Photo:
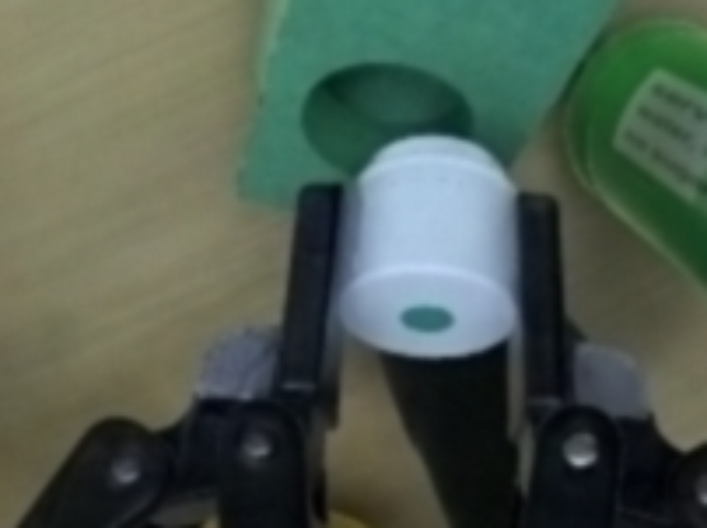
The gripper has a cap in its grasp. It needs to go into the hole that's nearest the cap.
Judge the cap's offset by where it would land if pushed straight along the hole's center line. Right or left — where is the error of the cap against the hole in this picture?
Right
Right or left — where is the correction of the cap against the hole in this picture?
Left
